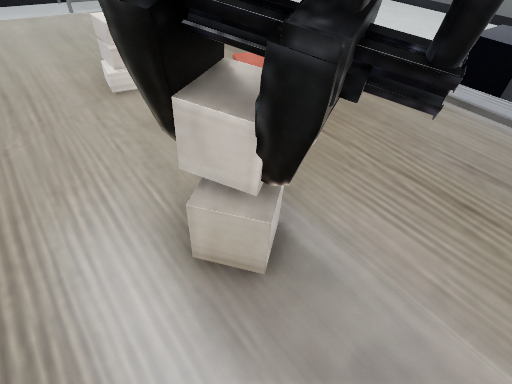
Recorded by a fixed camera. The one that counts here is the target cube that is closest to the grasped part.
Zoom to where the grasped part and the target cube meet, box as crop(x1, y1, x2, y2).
crop(120, 60, 340, 280)
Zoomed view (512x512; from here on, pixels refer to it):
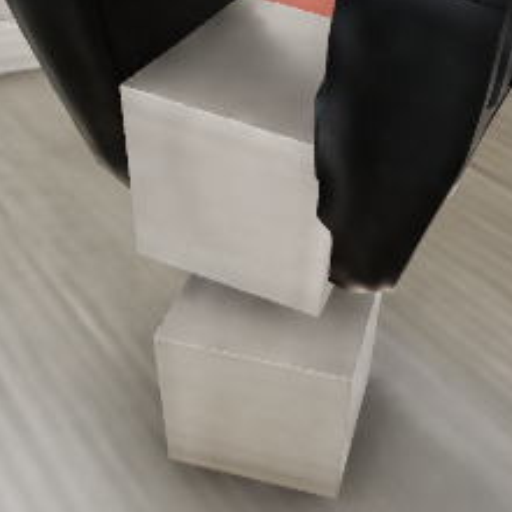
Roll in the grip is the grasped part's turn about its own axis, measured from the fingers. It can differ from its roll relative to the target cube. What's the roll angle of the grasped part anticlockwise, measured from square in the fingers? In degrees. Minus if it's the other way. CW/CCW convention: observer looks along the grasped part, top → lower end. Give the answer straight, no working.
6
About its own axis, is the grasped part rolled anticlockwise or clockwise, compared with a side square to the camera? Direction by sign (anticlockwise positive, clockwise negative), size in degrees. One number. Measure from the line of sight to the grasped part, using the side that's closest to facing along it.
-20
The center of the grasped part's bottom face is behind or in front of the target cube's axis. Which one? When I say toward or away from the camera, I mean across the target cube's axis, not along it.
Behind
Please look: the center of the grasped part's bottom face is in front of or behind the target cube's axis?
Behind
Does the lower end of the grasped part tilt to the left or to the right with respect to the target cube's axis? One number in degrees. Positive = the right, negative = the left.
-3
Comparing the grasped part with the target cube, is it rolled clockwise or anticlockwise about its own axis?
Clockwise
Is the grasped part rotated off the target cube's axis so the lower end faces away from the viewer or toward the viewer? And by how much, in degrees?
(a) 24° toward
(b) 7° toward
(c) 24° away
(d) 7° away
d
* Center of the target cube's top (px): (278, 292)
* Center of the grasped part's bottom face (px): (264, 225)
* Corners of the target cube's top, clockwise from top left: (220, 222), (388, 254), (352, 380), (150, 336)
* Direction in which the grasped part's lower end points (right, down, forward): [-0.11, 0.65, 0.75]
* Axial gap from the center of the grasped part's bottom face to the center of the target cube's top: 4.9 mm
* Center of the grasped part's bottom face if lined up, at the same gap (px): (279, 266)
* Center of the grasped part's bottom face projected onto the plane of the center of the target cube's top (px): (264, 250)
